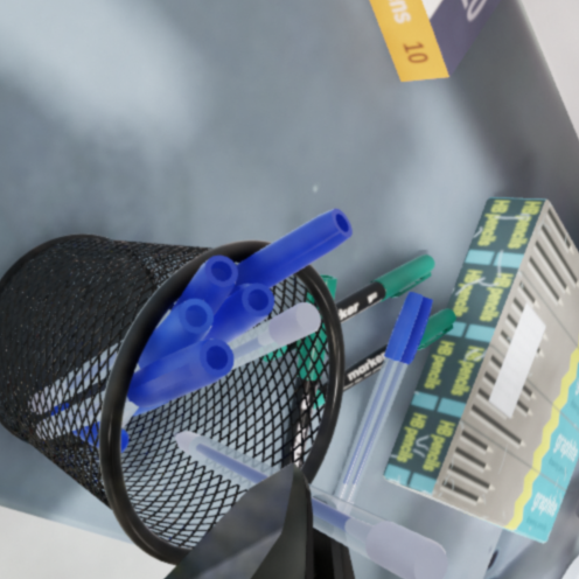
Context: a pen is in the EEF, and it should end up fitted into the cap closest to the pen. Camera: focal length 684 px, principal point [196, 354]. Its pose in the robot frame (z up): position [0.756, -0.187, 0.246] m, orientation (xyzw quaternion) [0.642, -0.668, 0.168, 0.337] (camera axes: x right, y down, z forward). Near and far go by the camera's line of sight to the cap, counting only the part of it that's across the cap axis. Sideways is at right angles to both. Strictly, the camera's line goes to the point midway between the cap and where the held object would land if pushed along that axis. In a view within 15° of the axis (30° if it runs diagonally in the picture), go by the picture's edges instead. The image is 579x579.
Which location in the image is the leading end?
[174, 434]
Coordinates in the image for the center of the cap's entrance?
[118, 442]
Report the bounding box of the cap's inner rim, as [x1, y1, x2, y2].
[108, 431, 127, 453]
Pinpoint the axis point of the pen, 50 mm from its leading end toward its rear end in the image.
[234, 465]
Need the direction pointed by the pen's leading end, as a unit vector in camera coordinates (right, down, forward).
[-0.34, -0.05, 0.94]
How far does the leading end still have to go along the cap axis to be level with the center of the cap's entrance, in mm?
16.2 mm
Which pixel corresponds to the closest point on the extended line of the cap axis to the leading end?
[147, 457]
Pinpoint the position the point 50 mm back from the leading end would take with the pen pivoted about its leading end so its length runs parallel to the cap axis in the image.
[290, 487]
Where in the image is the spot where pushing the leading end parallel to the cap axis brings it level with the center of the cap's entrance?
[144, 420]
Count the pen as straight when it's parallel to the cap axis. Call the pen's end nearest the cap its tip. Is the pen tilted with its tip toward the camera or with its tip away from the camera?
It's tilted 24° with its tip away from the camera.
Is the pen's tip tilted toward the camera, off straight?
No.
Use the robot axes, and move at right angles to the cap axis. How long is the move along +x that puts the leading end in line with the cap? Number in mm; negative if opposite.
-5.6
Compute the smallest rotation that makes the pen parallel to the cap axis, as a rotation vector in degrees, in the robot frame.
[22, -11, 0]
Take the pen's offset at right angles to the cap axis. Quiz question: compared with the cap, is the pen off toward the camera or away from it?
Away from it
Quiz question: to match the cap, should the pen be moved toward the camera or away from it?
Toward it
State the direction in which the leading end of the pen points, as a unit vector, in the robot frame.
[-0.19, -0.37, -0.91]
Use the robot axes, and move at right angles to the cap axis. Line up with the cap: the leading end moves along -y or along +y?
+y
